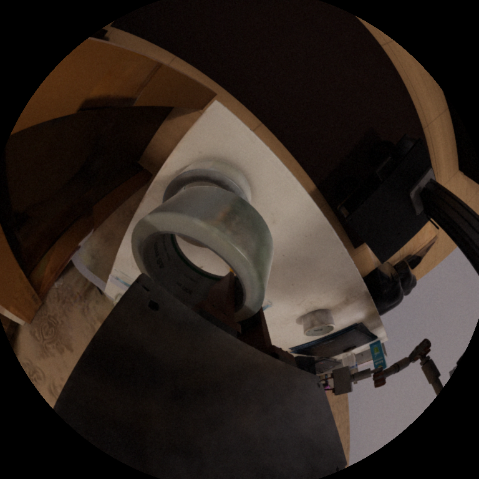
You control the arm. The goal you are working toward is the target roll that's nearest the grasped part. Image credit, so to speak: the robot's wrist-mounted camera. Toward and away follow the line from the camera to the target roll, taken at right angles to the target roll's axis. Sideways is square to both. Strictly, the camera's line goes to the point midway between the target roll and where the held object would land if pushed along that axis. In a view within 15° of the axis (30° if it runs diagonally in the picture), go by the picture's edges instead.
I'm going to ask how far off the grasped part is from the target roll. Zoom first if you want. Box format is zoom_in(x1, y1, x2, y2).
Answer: zoom_in(130, 100, 360, 330)
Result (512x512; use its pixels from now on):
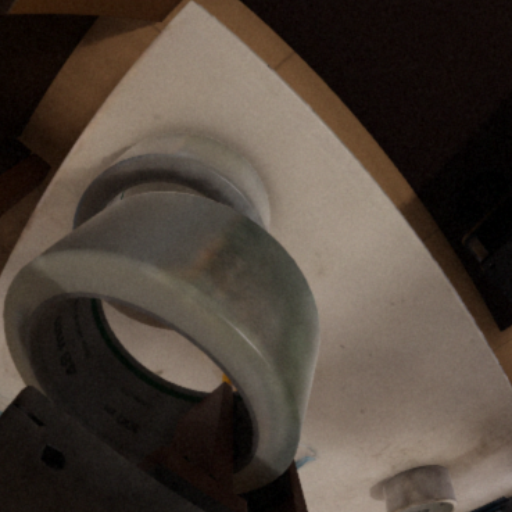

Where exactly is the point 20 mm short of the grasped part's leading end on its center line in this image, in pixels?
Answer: [163, 353]

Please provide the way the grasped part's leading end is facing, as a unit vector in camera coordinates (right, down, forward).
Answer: [0.27, -0.56, 0.78]

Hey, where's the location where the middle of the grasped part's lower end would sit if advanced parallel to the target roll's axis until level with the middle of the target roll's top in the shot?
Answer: [203, 257]

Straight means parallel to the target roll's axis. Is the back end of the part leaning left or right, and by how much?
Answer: Left, 12°

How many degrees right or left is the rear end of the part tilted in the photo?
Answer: 12° left.

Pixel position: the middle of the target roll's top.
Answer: [165, 254]

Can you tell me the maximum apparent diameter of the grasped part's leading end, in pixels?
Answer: 265 px

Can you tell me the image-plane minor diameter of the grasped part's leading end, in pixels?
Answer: 199 px

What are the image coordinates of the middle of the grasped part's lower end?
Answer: [185, 321]
